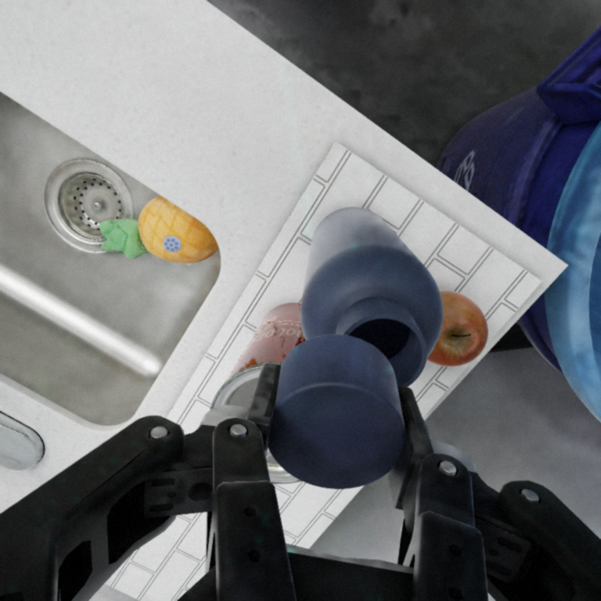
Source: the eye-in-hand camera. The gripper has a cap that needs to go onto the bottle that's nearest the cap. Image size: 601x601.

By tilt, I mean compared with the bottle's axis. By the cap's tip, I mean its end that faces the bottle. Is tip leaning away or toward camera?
toward

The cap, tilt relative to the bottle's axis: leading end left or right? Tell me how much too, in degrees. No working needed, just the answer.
3 degrees right

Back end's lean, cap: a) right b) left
b

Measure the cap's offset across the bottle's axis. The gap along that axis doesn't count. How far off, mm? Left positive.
19 mm

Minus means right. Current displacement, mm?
19 mm

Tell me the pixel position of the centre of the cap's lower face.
[335, 383]

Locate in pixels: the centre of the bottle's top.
[381, 355]

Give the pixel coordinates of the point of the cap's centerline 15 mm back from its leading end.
[335, 411]

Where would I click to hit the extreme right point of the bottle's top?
[427, 349]

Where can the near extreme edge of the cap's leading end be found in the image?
[325, 333]

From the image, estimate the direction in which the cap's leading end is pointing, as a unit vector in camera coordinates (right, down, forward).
[0.09, -0.43, 0.90]

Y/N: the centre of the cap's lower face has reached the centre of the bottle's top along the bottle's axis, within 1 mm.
no

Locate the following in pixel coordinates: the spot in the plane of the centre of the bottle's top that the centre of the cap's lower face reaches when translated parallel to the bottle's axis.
[334, 355]

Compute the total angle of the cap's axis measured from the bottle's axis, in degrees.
7
